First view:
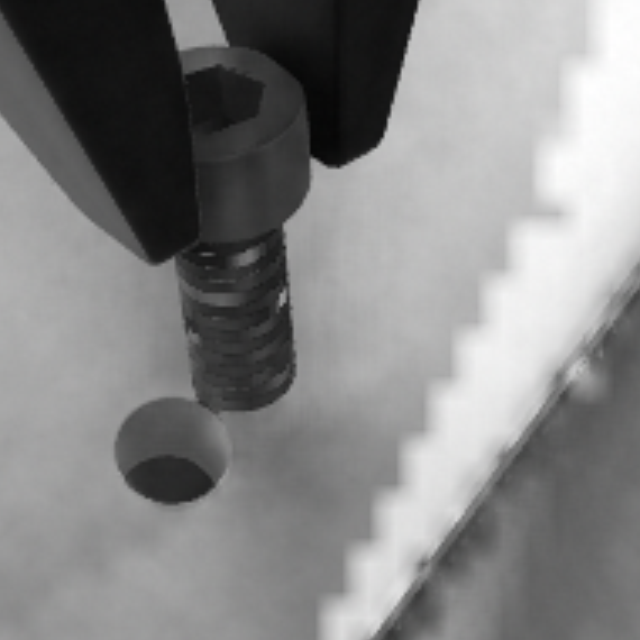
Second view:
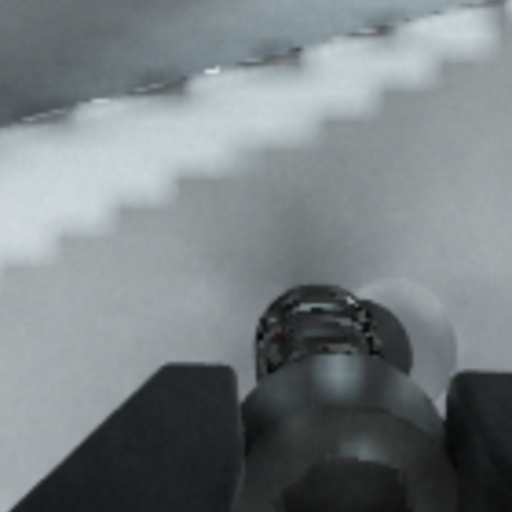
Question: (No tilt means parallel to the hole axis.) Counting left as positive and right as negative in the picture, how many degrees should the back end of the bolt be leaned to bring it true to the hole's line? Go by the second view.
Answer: -6.0°

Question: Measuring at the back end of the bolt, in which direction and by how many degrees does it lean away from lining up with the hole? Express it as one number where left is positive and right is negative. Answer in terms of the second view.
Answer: +6.0°

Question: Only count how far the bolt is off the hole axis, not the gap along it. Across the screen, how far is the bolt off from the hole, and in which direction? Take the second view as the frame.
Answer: 6.7 mm to the left

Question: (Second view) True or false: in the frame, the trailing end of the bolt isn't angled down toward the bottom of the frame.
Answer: False
